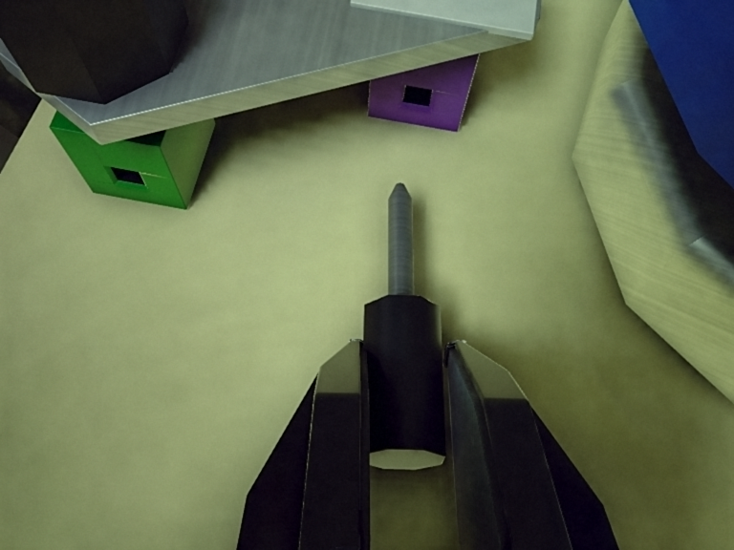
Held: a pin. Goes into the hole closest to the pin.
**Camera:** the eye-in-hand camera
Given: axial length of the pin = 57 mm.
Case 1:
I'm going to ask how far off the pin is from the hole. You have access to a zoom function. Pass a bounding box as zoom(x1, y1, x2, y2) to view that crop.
zoom(210, 0, 580, 370)
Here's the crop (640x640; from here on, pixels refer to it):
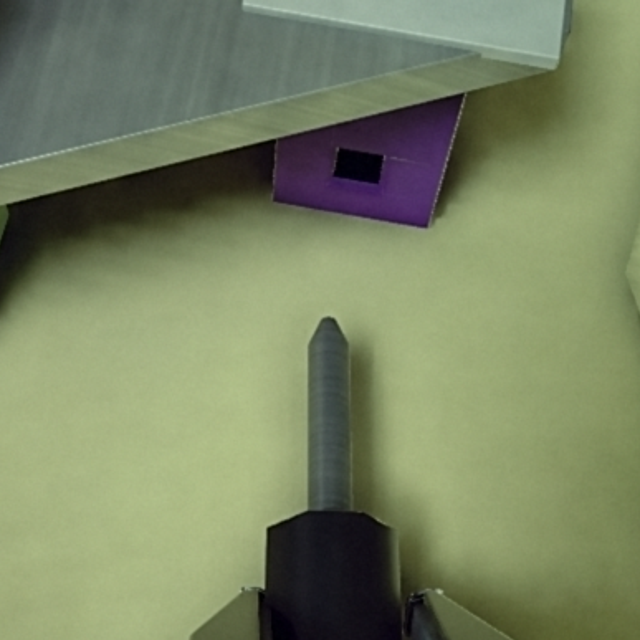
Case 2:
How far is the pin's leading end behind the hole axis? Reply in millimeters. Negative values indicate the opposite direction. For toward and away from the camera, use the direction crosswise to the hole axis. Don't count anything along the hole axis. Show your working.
Leading end at (328, 319), hole at (357, 169)
Gap along the axis ≈ 24.7 mm
Pushed straight in, it lands at (360, 157)
Its miss has a component of 12.0 px toward the viewer
Scale that way ≈ 5.01 px/mm
Offset = 12.0 / 5.01 = 2.4 mm
Answer: -2.4
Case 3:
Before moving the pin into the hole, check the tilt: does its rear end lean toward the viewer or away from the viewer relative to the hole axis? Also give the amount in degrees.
toward, 6°
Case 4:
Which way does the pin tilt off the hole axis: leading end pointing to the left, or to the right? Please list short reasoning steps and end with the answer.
Leading end at (328, 319)
30 mm back along its center line: (330, 544)
If it were straight, that would be at (282, 549)
The difference has a component of 45.4 px to the right
At about 9.16 px/mm, that's 45.4 / 9.16 = 5.0 mm
Its rear end leans asin(5.0 / 30) = 10° that way, so its leading end points to the left
Answer: left
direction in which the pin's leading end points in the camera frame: [0.02, -0.88, 0.48]
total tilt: 11°
